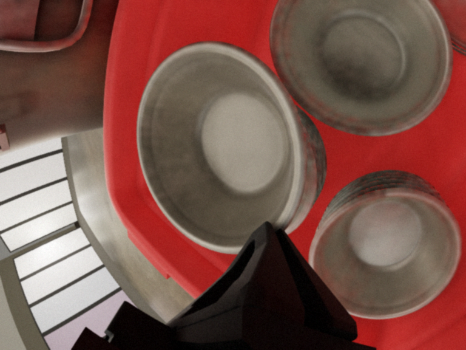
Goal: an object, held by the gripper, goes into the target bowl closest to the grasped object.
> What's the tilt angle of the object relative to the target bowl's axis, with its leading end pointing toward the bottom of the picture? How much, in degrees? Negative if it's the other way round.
1
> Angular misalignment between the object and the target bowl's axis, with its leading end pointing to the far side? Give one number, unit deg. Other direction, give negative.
0
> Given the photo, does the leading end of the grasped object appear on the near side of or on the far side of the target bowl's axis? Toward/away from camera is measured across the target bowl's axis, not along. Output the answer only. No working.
near side
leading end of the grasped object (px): [238, 142]
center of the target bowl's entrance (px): [237, 173]
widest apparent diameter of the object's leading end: 101 px
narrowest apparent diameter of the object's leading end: 84 px
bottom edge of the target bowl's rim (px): [263, 237]
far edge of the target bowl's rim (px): [193, 189]
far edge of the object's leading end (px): [205, 158]
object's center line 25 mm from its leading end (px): [221, 147]
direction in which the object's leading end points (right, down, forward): [0.57, -0.28, 0.78]
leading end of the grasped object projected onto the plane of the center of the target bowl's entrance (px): [241, 141]
